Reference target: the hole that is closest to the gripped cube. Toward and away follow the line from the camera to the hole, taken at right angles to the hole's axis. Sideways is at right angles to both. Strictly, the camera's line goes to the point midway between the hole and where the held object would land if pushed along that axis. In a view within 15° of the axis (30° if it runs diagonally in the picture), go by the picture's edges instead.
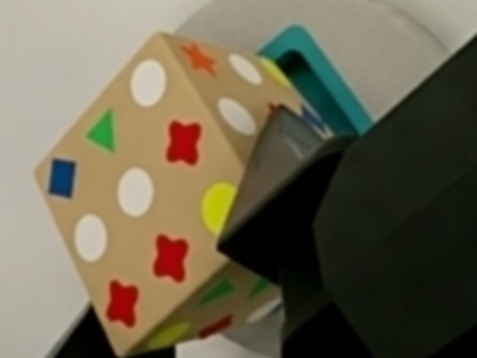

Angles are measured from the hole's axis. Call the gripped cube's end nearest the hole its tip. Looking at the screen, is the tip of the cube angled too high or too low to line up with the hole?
Too low
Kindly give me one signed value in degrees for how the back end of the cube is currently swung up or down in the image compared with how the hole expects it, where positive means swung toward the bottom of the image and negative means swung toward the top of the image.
-10°
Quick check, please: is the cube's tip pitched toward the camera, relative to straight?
Yes
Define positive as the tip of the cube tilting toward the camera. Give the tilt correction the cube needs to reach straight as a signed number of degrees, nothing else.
-3
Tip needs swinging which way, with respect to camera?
Away from the camera.
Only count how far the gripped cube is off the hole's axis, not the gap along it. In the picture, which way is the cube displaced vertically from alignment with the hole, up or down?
Down
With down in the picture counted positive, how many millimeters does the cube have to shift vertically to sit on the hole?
-3.5 mm
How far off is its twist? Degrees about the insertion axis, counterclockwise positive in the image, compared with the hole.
+8
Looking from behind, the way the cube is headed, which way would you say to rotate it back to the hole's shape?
Clockwise.
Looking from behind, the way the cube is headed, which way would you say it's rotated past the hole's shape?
Counterclockwise.
